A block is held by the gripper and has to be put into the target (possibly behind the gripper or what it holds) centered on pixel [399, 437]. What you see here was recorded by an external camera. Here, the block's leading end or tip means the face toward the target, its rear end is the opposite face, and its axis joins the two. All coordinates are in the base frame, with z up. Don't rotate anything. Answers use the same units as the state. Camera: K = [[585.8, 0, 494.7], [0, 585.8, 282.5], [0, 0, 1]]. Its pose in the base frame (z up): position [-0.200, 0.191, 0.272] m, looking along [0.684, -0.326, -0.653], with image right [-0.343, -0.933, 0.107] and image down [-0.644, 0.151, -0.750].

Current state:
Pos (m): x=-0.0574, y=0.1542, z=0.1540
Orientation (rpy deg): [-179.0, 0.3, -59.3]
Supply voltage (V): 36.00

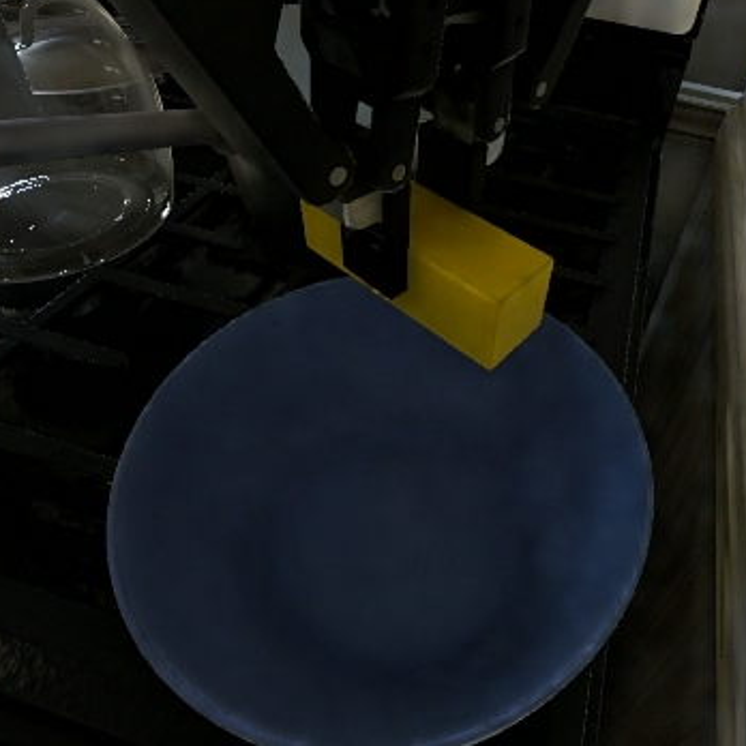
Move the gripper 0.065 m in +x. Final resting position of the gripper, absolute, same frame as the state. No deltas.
x=0.0076, y=0.1542, z=0.1540
